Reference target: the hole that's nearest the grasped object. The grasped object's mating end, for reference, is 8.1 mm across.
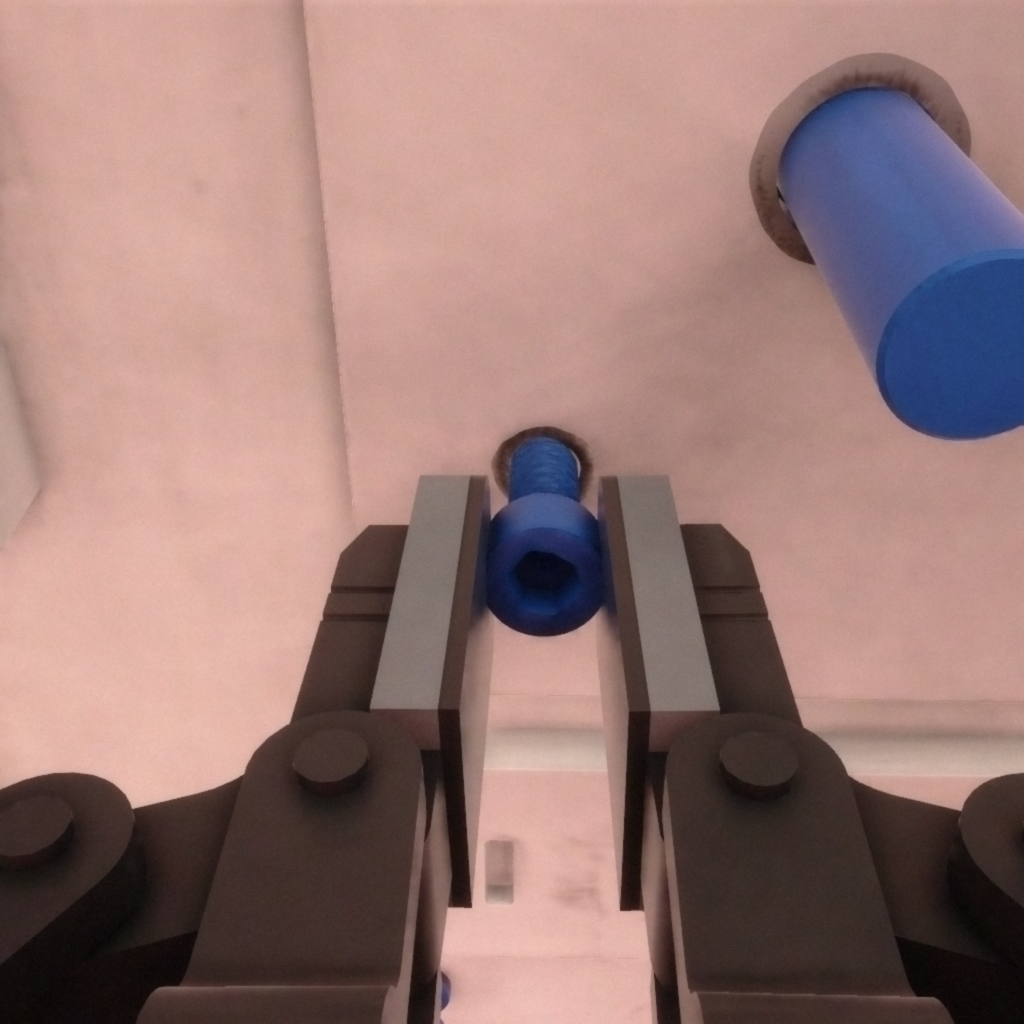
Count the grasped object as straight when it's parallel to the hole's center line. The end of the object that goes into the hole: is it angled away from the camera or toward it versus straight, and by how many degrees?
Away from the camera, 10°
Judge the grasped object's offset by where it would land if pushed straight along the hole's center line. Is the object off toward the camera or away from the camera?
toward the camera
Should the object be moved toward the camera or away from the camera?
away from the camera
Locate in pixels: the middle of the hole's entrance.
[544, 470]
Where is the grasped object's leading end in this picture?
[543, 468]
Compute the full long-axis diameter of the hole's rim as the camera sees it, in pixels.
71 px
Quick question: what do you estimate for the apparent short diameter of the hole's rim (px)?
59 px
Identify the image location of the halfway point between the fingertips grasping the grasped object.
[543, 590]
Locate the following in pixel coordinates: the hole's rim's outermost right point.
[580, 469]
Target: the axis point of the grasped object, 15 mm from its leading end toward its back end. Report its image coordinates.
[544, 524]
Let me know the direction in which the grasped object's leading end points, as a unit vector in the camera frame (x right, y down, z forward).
[0.02, -0.44, 0.90]
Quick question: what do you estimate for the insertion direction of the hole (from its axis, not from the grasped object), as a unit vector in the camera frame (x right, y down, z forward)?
[0.02, -0.59, 0.81]
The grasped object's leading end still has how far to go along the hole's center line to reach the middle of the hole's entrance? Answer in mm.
2.6 mm
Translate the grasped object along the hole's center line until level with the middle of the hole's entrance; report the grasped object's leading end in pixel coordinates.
[543, 456]
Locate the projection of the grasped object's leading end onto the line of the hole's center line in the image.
[544, 482]
